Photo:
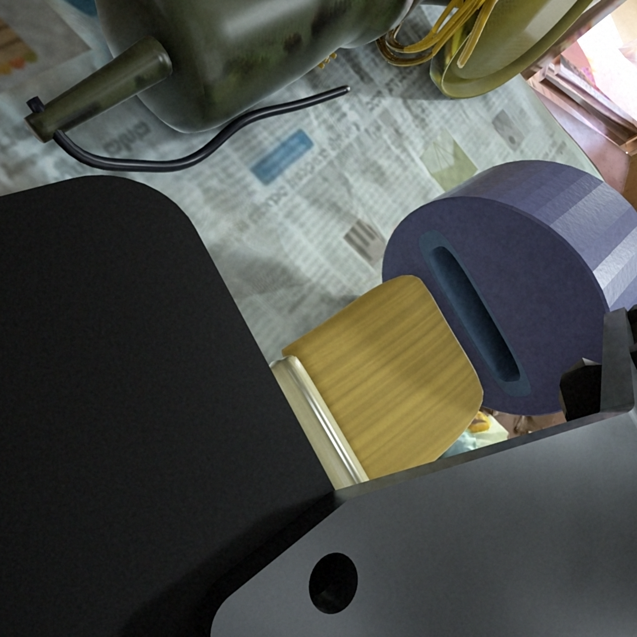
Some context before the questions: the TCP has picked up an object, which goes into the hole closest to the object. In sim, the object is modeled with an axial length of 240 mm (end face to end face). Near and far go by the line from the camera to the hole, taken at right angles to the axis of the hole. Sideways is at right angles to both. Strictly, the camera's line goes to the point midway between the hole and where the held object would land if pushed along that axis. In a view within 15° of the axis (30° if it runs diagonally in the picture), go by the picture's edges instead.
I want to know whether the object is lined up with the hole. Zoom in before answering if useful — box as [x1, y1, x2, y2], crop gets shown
[310, 170, 590, 450]
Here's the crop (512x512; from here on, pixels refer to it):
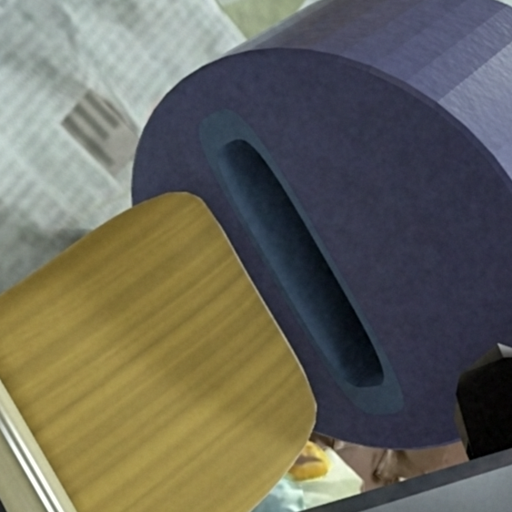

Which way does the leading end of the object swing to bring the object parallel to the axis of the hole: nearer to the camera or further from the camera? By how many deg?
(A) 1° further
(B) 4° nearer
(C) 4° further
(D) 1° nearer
C

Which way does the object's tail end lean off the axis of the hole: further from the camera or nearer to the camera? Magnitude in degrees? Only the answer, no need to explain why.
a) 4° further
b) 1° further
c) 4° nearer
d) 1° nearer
a
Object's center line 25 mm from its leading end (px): (176, 362)
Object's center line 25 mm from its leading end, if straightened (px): (184, 365)

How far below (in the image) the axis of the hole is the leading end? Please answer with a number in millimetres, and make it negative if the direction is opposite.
0
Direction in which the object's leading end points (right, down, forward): [0.77, -0.46, 0.43]

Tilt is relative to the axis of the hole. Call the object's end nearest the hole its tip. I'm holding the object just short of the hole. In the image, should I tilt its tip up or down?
Up

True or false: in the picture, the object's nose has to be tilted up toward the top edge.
True
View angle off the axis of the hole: 44°
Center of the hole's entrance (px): (299, 266)
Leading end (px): (260, 299)
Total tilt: 5°
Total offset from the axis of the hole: 0 mm
